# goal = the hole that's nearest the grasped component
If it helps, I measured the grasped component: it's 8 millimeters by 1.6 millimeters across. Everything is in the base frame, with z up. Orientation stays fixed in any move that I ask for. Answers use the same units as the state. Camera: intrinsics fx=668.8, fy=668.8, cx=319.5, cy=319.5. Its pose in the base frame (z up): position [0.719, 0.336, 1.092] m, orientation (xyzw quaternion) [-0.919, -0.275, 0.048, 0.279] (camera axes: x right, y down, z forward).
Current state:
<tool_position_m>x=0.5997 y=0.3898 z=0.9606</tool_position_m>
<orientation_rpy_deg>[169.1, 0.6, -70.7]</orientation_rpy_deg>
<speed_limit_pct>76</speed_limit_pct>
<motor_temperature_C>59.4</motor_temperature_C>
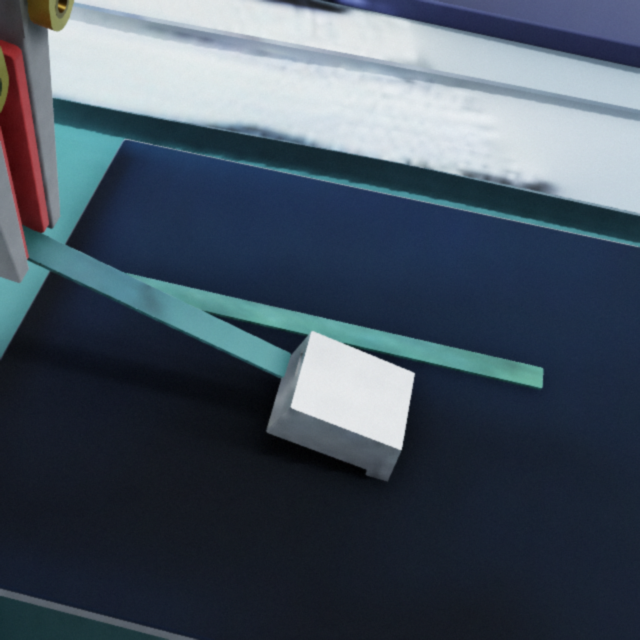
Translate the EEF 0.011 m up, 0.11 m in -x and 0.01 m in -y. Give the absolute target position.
x=0.4897 y=0.3798 z=0.9716
